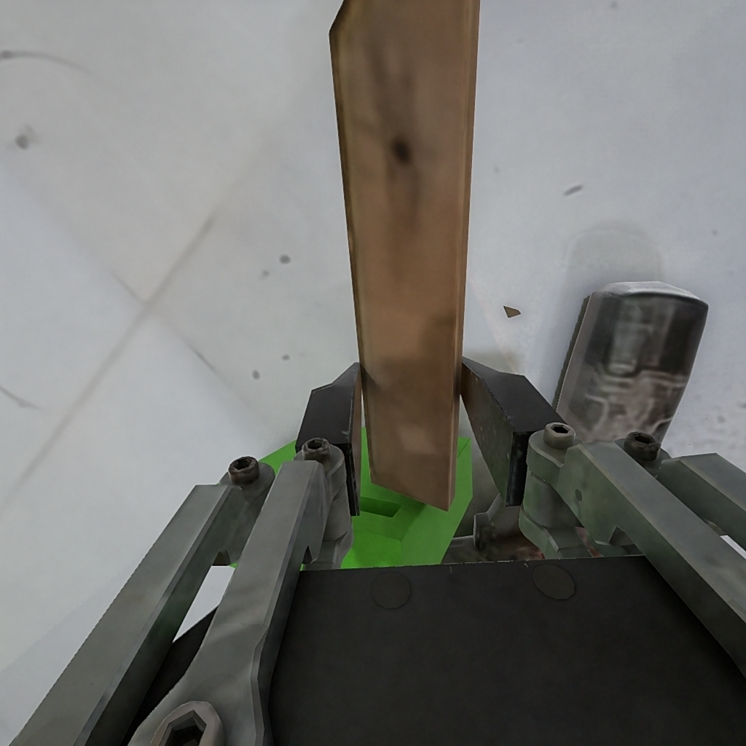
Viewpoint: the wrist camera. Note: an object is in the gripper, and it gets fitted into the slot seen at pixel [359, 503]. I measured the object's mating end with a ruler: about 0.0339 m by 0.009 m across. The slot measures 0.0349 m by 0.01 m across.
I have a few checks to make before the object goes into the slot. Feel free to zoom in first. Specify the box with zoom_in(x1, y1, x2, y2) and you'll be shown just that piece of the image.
zoom_in(190, 170, 640, 620)
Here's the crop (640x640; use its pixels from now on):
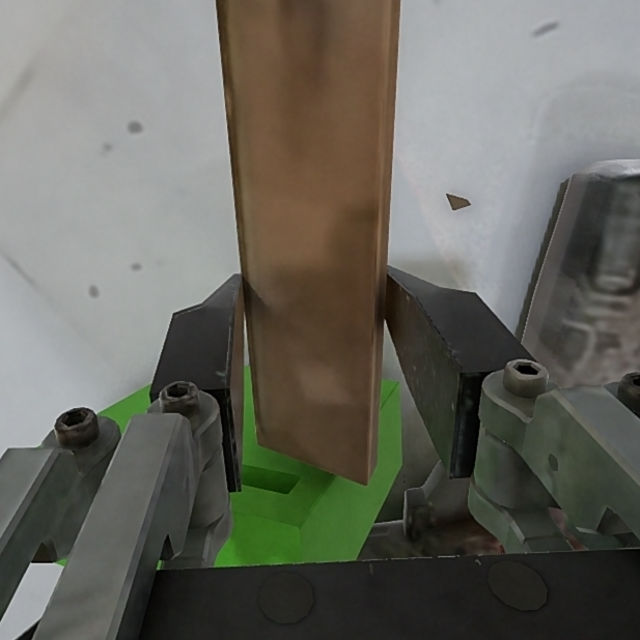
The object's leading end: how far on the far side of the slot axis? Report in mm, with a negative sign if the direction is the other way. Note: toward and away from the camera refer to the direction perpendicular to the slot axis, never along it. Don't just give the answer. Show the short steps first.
Leading end at [315, 456], slot at [241, 473]
Gap along the axis ≈ 5.0 mm
Pushed straight in, it lands at [316, 472]
Its miss has a component of 4.0 px towards the camera
Scale that way ≈ 1.81 px/mm
Offset = 4.0 / 1.81 = 2.2 mm
So: -2.2
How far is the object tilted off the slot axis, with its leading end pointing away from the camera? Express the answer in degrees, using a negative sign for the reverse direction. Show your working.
If it were straight, the object would be seen about 61° from end-on
It's seen about 44° from end-on
Its back end leans 61 - 44 = 17° towards the camera, so its leading end points away from the camera
So: 17
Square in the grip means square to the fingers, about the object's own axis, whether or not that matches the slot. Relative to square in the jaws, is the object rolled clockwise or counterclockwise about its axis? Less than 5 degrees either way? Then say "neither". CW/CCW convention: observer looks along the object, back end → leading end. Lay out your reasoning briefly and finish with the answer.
Across its leading end, its midline runs from [263, 438] to [372, 475]
Square in the fingers, that would run from [257, 459] to [374, 452]
So it's rolled about 29° clockwise
So: Clockwise
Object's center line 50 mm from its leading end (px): [312, 306]
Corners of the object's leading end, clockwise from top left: [270, 429], [377, 464], [367, 487], [256, 448]
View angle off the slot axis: 60 degrees
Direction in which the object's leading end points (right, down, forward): [0.06, 0.88, 0.48]
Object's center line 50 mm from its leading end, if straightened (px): [304, 286]
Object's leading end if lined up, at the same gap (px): [239, 458]
